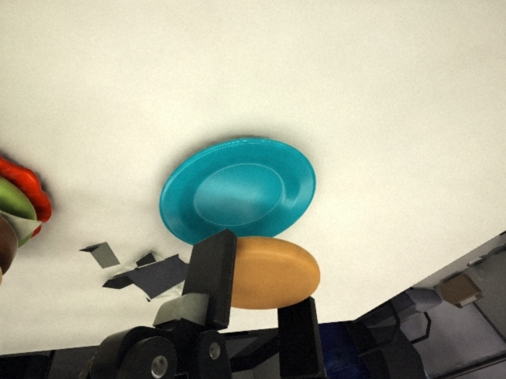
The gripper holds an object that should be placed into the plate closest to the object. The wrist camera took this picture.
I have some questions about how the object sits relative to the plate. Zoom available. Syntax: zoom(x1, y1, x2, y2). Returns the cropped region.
zoom(80, 110, 330, 360)
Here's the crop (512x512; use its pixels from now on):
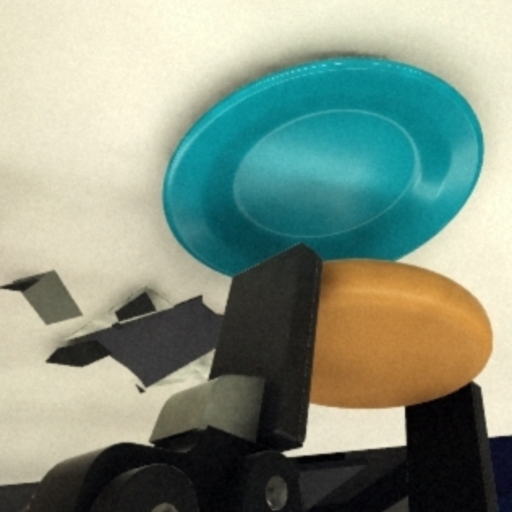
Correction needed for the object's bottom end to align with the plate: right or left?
Right
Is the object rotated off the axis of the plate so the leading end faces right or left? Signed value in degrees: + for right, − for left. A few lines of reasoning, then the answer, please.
Leading end at [361, 325]
10 mm back along its center line: [361, 362]
If it were straight, that would be at [371, 362]
The difference has a component of 9.8 px left
At about 4.01 px/mm, that's 9.8 / 4.01 = 2.4 mm
Its back end leans asin(2.4 / 10) = 14° that way, so its leading end points right
=> 14
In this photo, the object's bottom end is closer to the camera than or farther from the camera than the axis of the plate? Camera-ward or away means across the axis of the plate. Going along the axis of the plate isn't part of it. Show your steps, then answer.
Leading end at [361, 325], plate at [332, 196]
Gap along the axis ≈ 42.5 mm
Pushed straight in, it lands at [329, 204]
Its miss has a component of 7.7 px farther from the camera
Scale that way ≈ 2.01 px/mm
Offset = 7.7 / 2.01 = 3.8 mm
=> Farther
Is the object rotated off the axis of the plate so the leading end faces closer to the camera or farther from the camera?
Farther
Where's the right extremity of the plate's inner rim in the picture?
[470, 158]
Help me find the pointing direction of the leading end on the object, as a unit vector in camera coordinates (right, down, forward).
[0.02, -0.70, 0.72]
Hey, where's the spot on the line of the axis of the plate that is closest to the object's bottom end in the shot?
[365, 317]
